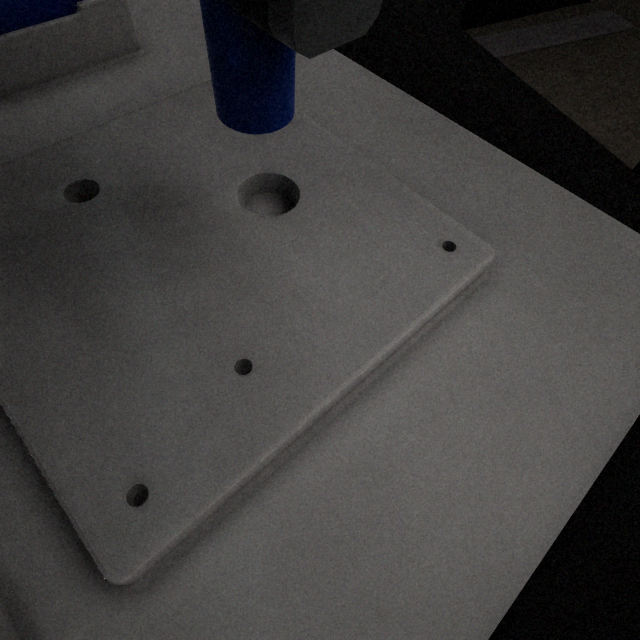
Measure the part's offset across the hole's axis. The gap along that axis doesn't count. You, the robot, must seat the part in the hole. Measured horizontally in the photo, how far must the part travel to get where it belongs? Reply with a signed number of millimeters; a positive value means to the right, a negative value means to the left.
+1.7 mm
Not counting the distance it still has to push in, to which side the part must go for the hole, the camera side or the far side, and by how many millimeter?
To the far side, 8.3 mm.
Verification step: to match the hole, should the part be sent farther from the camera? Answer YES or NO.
YES
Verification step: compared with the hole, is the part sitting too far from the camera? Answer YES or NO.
NO
